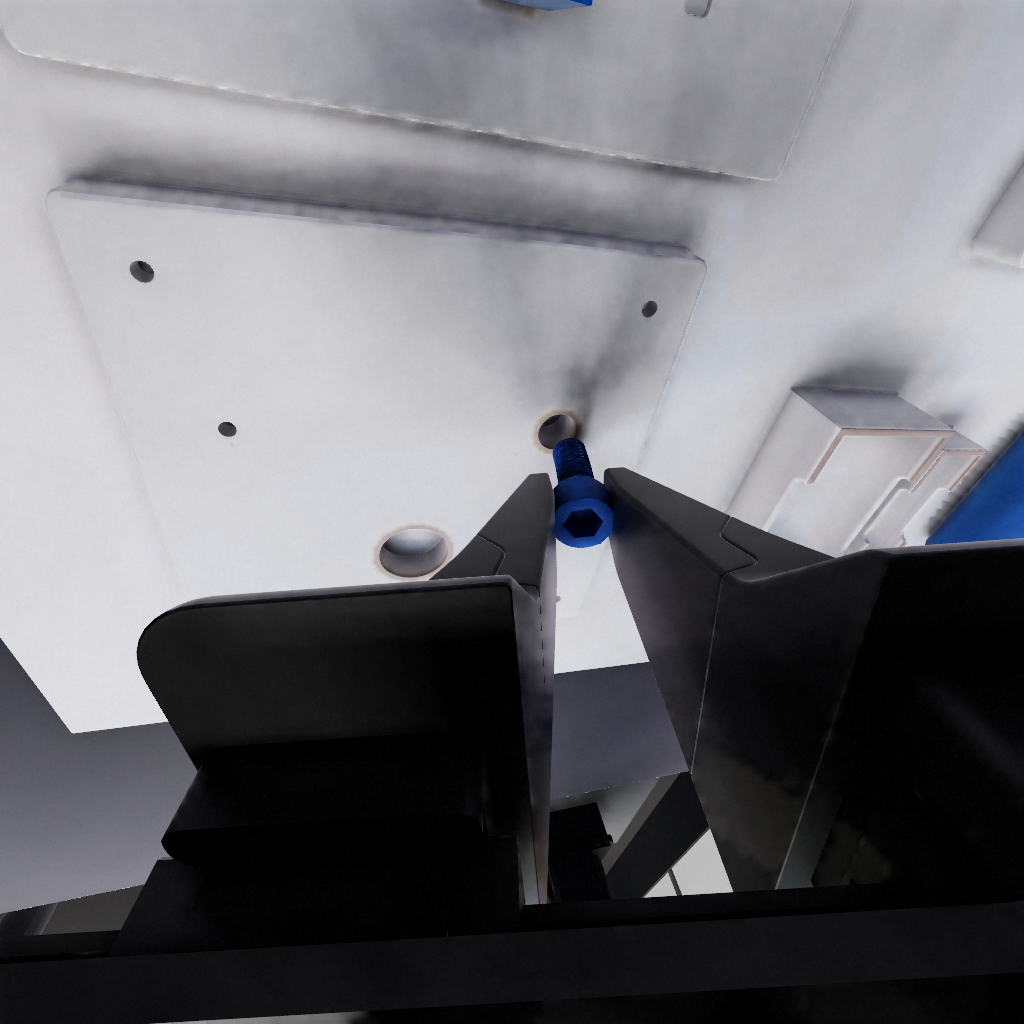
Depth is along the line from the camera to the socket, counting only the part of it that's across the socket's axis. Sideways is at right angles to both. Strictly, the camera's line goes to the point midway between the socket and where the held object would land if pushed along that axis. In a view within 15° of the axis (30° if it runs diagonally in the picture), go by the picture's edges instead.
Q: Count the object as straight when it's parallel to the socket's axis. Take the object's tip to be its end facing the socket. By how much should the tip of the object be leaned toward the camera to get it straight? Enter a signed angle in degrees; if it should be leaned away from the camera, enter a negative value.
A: 11°

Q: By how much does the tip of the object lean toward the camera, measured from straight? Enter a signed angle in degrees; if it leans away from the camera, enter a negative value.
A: -11°

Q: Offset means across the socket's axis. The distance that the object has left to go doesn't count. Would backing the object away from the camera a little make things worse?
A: Yes

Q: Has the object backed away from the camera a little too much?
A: Yes

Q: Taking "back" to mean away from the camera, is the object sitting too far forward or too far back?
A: too far back

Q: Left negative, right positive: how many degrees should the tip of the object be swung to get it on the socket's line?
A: -8°

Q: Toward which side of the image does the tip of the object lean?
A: Right

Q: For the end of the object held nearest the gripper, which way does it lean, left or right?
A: left
